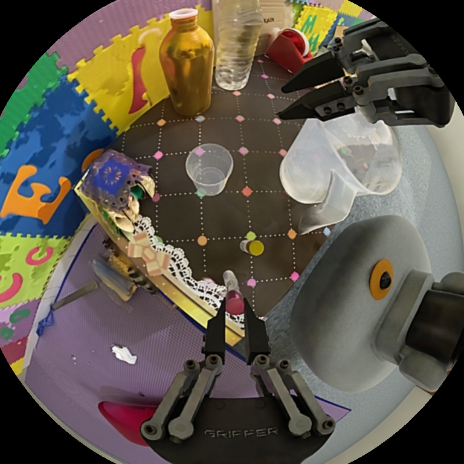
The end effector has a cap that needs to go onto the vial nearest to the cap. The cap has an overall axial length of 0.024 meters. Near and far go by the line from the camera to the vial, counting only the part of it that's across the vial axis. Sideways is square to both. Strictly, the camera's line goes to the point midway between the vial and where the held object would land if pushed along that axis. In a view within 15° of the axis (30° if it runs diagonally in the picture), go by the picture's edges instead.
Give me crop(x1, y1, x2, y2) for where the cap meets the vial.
crop(180, 260, 280, 360)
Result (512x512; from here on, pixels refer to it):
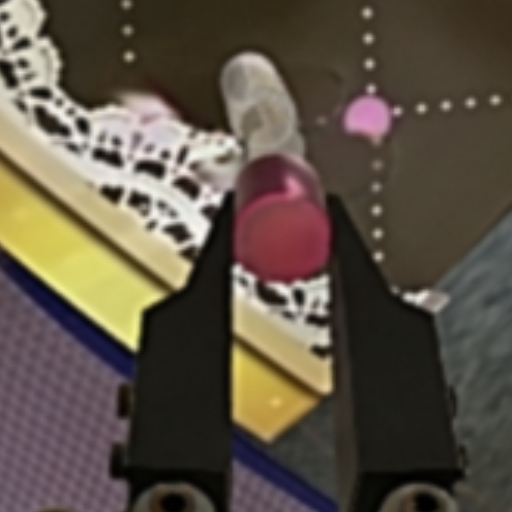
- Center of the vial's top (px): (275, 149)
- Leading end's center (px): (275, 194)
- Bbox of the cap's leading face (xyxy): [230, 152, 320, 235]
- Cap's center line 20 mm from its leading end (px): (281, 233)
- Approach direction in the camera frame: [-0.10, 0.04, 0.99]
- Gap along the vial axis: 0.0296 m
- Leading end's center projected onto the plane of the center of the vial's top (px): (260, 152)
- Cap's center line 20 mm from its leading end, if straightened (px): (289, 231)
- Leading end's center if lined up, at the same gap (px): (293, 191)

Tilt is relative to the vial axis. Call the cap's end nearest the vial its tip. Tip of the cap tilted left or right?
Right

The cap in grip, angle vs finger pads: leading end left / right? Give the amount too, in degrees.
Left, 0.3 degrees
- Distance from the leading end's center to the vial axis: 0.0034 m
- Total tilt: 4.0 degrees
